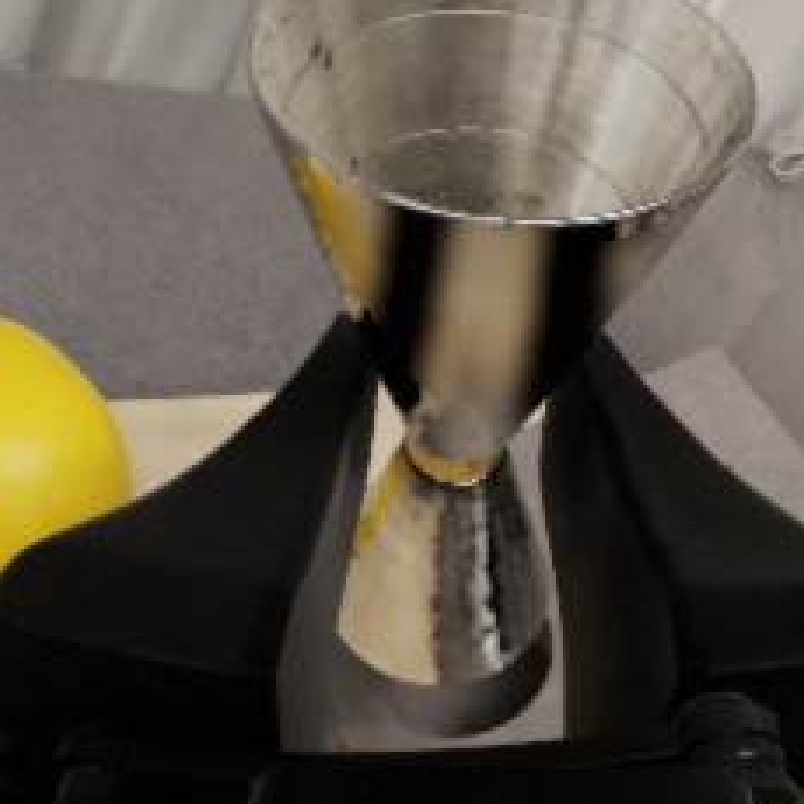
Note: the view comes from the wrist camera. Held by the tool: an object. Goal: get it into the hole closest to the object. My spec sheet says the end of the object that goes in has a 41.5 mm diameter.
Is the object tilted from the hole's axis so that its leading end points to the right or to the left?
Left
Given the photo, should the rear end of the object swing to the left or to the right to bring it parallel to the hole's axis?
Left
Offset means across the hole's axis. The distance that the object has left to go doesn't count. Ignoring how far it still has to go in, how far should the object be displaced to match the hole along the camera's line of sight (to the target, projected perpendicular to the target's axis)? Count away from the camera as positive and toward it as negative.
+1 mm
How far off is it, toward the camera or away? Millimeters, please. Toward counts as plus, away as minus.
+1 mm
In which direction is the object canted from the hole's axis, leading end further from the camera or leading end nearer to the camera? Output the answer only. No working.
Further
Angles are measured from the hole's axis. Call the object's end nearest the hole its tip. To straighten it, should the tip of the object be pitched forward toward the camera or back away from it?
The tip should be pitched forward toward the camera.
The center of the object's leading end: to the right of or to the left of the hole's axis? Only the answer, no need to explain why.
Right
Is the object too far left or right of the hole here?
right
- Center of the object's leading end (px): [437, 581]
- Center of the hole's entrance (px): [455, 648]
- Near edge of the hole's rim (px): [489, 730]
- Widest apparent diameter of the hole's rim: 194 px
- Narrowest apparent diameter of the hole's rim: 170 px
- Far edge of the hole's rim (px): [424, 571]
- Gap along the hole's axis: 39 mm
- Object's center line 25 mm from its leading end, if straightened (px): [413, 518]
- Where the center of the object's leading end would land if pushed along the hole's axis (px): [464, 651]
